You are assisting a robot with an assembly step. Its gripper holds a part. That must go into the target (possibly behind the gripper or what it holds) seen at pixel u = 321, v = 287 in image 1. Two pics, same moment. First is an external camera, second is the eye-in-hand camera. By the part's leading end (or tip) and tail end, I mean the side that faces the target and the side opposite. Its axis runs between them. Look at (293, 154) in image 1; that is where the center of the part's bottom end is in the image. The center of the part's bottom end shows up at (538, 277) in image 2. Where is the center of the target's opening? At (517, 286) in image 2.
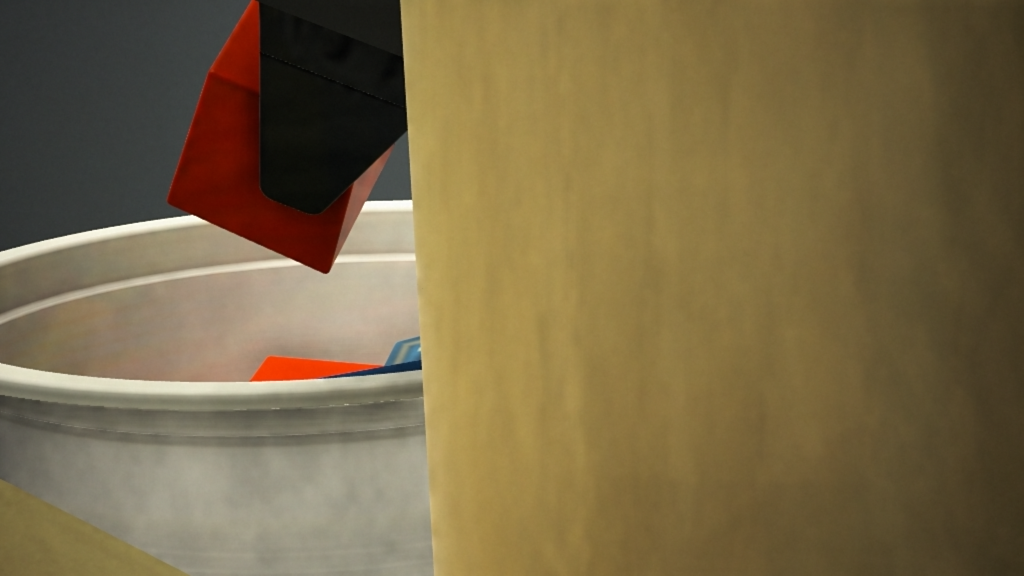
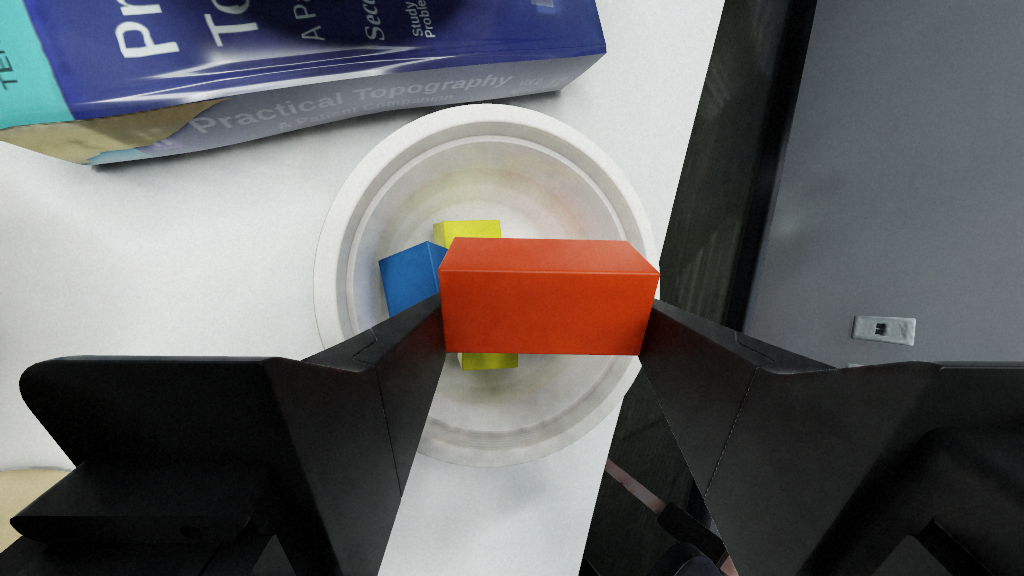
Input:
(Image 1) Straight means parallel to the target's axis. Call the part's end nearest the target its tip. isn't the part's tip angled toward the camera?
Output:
no
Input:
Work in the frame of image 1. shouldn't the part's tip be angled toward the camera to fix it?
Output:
yes
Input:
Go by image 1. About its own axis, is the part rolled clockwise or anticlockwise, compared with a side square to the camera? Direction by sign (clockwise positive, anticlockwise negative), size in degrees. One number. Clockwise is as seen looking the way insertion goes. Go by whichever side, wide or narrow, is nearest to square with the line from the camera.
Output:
4
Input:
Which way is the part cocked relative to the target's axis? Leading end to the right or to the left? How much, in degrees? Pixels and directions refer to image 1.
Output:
Left, 21°
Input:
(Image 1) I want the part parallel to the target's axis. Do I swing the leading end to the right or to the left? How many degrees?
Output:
Right, 21°
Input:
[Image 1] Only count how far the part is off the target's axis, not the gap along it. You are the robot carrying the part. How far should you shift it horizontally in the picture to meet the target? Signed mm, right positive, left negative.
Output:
+3 mm
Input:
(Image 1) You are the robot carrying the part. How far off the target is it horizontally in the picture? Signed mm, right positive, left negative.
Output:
-3 mm
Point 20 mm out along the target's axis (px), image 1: (314, 175)
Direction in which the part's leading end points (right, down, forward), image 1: [-0.34, 0.75, 0.56]
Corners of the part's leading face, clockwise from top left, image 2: (453, 236), (628, 239), (613, 314), (458, 311)
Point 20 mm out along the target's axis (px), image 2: (536, 286)
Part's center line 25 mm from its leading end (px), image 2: (544, 315)
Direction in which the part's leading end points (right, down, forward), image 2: [0.00, -0.48, 0.88]
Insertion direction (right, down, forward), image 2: [-0.33, -0.01, 0.94]
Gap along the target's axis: 0.024 m
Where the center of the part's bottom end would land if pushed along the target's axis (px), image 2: (515, 278)
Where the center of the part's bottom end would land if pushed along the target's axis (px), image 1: (301, 288)
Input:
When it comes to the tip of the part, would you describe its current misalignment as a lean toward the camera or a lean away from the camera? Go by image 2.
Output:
Away
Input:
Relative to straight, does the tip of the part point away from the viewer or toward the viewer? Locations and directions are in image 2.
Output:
away
